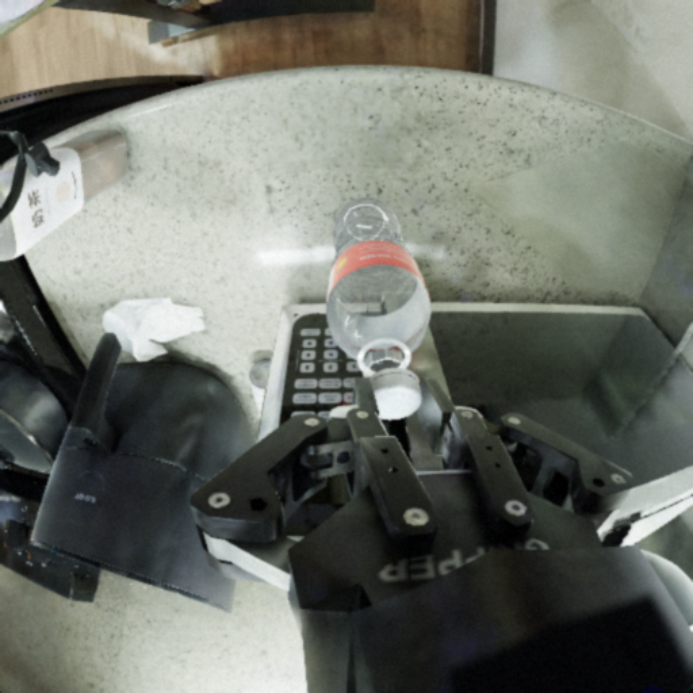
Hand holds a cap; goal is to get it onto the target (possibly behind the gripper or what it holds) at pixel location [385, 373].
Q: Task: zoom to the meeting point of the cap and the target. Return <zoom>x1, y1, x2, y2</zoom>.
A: <zoom>330, 320, 470, 460</zoom>
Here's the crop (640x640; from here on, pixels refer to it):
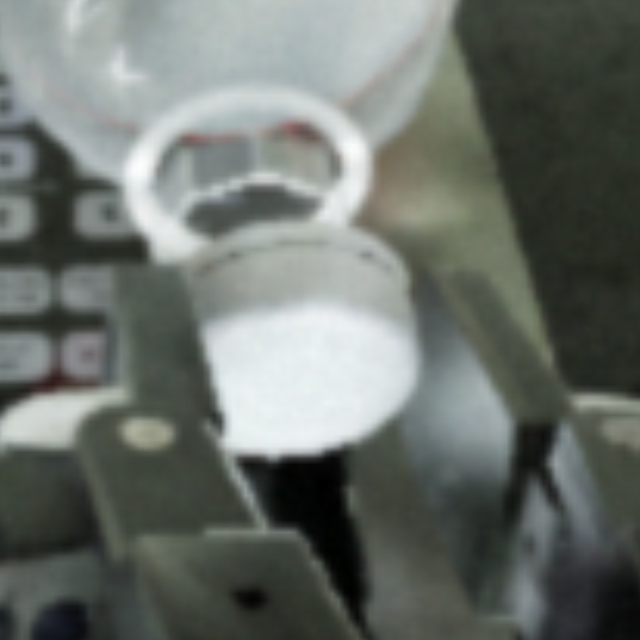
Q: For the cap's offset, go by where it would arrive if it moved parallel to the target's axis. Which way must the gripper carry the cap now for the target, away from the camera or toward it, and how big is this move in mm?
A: Toward the camera, 2.9 mm.
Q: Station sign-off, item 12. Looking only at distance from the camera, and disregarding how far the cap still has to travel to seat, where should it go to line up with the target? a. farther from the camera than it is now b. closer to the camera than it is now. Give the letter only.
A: b
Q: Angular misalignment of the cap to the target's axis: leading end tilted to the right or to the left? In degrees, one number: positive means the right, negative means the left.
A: 0
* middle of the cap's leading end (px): (283, 304)
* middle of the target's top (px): (253, 246)
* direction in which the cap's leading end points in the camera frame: [-0.02, -0.68, 0.73]
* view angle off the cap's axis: 50°
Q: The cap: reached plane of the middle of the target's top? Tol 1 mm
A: no
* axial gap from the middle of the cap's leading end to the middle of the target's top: 6.6 mm
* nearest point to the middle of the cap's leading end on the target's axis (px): (259, 290)
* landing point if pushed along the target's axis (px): (277, 260)
